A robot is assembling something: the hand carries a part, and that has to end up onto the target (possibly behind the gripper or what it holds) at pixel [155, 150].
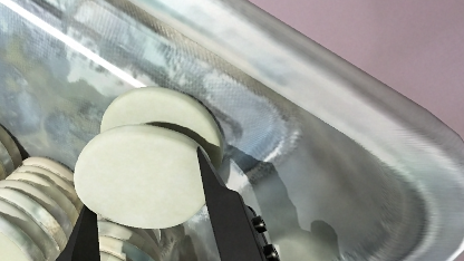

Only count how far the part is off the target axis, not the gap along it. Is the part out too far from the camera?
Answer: Yes
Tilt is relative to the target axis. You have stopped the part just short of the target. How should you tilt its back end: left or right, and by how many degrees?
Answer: Left, 15.4°
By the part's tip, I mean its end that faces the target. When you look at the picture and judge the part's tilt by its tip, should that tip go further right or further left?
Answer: The tip should go further right.
